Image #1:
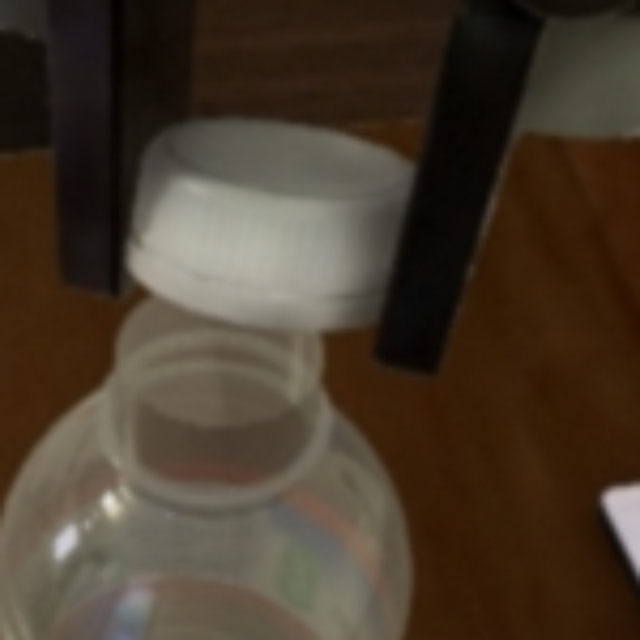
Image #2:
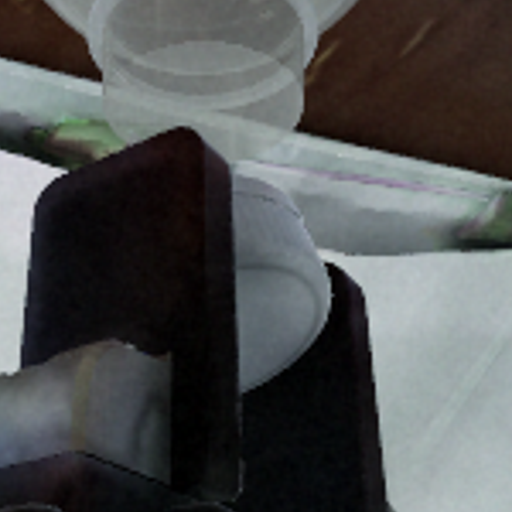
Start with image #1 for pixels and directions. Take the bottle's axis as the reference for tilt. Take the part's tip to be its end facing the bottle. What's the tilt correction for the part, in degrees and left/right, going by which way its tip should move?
4.7° right
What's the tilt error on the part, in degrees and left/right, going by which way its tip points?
4.7° left
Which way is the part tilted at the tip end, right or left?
Left
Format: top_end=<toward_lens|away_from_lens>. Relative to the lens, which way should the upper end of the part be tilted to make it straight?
top_end=toward_lens
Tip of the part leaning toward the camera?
Yes
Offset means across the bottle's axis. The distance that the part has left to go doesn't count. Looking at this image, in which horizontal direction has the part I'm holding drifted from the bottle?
To the right.
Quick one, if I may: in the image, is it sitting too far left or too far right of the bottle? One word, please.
right
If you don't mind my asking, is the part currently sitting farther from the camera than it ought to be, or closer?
closer
